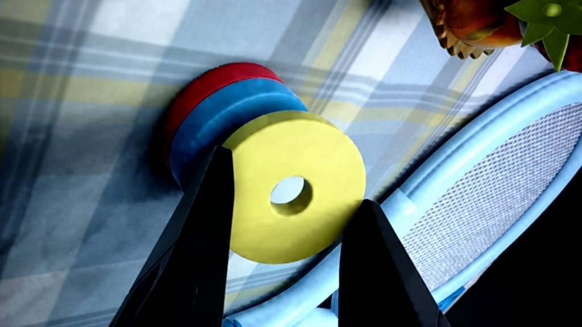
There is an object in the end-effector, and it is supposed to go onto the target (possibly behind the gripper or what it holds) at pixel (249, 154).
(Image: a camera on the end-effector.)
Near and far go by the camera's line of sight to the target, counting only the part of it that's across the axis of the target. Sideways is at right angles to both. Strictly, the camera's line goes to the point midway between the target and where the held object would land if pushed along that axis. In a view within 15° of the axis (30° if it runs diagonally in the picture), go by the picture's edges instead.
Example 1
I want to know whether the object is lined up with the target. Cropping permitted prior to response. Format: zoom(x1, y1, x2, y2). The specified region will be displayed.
zoom(110, 0, 400, 290)
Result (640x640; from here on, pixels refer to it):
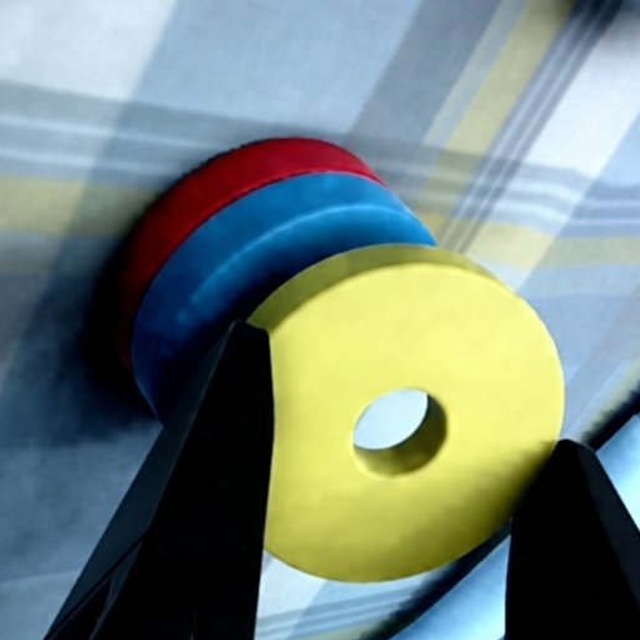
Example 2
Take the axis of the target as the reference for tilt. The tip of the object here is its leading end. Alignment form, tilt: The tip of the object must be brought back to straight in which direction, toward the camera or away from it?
The tip must be brought back 26° toward the camera.
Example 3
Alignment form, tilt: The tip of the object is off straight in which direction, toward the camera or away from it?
The tip is off straight by 26° away from the camera.
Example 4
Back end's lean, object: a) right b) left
b
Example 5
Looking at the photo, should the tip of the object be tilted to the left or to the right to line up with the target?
To the left.
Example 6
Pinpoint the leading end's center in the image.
x=381, y=405
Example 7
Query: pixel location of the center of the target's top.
x=307, y=341
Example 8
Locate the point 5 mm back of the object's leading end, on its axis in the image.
x=393, y=423
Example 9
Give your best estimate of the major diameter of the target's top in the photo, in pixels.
327 px
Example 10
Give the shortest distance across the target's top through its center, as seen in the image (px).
198 px
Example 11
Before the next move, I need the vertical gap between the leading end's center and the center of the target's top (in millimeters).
15 mm
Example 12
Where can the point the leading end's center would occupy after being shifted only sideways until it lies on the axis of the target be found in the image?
x=365, y=415
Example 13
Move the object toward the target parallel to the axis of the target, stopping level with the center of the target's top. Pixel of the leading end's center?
x=323, y=332
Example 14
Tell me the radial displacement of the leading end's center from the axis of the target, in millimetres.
2 mm
